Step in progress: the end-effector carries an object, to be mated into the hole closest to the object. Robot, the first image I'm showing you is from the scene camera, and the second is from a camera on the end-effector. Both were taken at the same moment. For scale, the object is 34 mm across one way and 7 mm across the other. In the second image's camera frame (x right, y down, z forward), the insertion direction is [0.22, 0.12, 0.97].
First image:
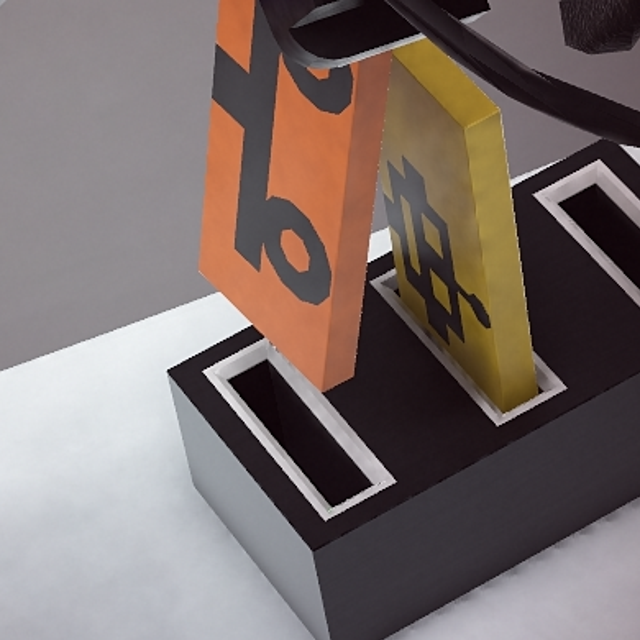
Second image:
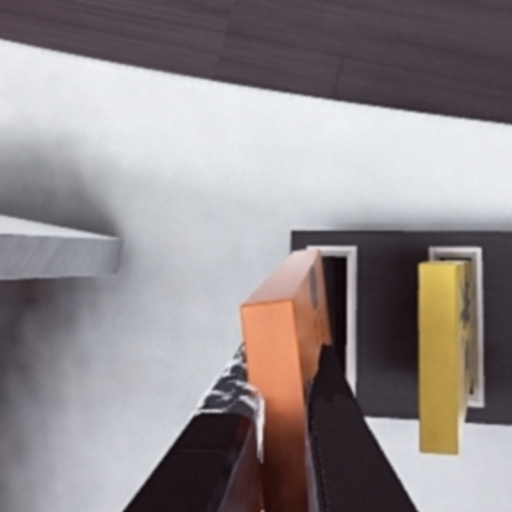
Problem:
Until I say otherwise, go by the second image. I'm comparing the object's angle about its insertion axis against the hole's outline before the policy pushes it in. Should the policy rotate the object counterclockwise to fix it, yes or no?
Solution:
No.
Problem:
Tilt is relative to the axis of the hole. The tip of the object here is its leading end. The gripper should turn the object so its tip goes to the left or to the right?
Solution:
So the tip goes to the right.
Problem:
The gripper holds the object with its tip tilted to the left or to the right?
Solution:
The tip is tilted to the left.
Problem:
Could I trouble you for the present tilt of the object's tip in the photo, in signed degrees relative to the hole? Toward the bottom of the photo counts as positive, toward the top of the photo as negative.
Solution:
-4.6°
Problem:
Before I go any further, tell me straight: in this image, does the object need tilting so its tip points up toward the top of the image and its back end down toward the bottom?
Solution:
No
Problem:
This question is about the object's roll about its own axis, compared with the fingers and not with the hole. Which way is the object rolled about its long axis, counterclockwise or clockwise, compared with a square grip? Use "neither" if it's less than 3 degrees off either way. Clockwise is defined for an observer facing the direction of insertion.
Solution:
Counterclockwise
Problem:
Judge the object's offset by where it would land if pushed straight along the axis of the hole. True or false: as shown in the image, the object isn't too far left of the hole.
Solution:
True
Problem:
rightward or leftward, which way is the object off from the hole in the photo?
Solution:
rightward
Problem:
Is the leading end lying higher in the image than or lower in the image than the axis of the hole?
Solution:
Higher
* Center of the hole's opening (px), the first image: (297, 425)
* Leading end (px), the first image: (275, 323)
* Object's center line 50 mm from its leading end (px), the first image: (296, 103)
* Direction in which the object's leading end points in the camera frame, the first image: [-0.04, 0.69, 0.72]
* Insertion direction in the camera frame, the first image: [0.16, 0.66, 0.73]
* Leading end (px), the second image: (314, 318)
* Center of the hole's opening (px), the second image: (330, 321)
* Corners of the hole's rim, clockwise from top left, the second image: (313, 252), (350, 252), (348, 393), (311, 390)
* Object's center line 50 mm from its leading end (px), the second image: (302, 363)
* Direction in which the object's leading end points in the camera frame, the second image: [0.03, 0.05, 1.00]
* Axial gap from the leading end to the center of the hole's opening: 23 mm
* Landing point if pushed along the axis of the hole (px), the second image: (333, 311)
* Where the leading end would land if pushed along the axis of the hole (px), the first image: (293, 414)
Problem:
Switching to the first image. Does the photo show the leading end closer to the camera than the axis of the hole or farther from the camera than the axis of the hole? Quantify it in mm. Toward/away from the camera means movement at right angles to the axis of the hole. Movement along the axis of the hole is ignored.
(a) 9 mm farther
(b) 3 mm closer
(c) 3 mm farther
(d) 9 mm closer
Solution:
c
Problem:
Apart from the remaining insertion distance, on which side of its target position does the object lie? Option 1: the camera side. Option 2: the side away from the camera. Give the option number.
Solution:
2
